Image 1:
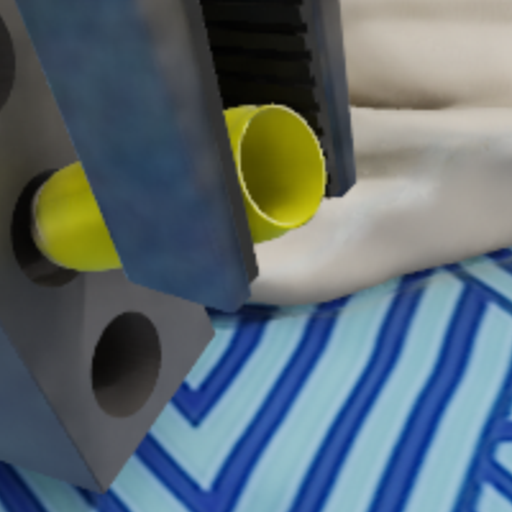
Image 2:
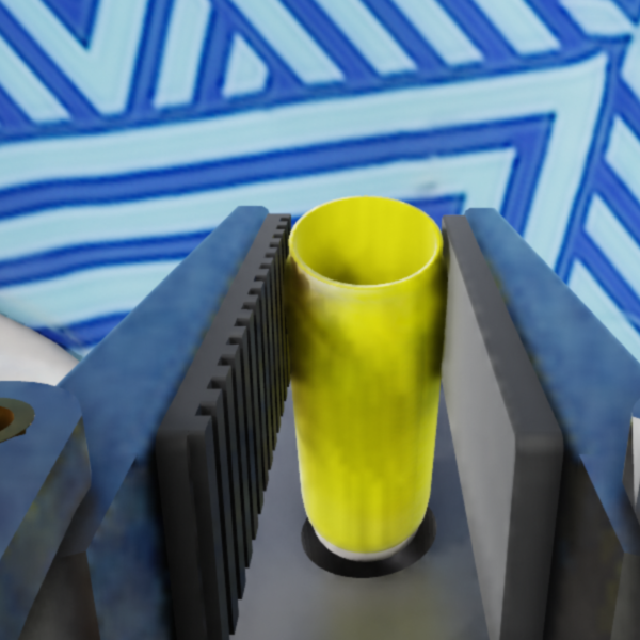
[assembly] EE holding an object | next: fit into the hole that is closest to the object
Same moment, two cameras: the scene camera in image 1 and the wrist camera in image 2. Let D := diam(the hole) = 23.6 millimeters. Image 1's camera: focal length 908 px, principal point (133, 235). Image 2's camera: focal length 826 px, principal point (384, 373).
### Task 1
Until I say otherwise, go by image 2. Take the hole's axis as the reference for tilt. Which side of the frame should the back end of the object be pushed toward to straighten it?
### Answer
Left

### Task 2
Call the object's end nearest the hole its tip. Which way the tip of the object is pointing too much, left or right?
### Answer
It points too much to the left.

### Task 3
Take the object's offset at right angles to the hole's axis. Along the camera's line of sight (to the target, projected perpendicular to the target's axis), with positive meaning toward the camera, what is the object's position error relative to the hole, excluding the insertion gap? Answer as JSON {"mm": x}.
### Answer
{"mm": 2.0}

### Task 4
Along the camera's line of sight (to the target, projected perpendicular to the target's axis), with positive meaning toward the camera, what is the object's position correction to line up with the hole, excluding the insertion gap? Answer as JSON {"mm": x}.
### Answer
{"mm": -2.0}

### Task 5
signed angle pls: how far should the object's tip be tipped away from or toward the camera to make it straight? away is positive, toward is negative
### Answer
-17°

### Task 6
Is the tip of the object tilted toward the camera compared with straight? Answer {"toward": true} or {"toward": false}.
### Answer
{"toward": false}

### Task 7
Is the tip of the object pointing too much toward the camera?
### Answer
No
